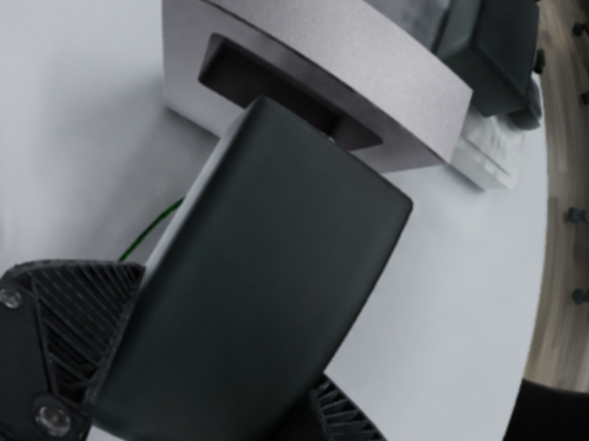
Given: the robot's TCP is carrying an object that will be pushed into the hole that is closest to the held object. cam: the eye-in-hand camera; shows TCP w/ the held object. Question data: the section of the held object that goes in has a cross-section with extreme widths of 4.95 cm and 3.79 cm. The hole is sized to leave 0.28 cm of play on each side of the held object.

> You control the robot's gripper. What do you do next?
Shift the object 16.3 mm left and 7.8 mm away from the camera. Then guide it straight in.

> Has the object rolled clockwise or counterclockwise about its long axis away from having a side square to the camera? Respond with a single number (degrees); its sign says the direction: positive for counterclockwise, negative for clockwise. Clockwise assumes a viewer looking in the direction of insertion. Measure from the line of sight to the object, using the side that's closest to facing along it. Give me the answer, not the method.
-17

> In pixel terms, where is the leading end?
[317, 153]

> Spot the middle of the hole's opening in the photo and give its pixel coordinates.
[280, 105]

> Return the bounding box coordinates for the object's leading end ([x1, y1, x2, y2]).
[233, 88, 418, 197]

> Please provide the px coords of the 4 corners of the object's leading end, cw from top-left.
[261, 88], [418, 197], [352, 197], [233, 120]

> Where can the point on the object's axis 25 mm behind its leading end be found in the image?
[274, 232]

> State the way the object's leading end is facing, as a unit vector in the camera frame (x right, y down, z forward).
[0.50, -0.86, 0.04]

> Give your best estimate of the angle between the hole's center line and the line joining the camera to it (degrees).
69

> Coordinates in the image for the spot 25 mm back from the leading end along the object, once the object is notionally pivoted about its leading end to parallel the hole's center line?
[275, 232]

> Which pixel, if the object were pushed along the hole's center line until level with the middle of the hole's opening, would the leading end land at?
[333, 123]

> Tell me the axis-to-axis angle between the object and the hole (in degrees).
1
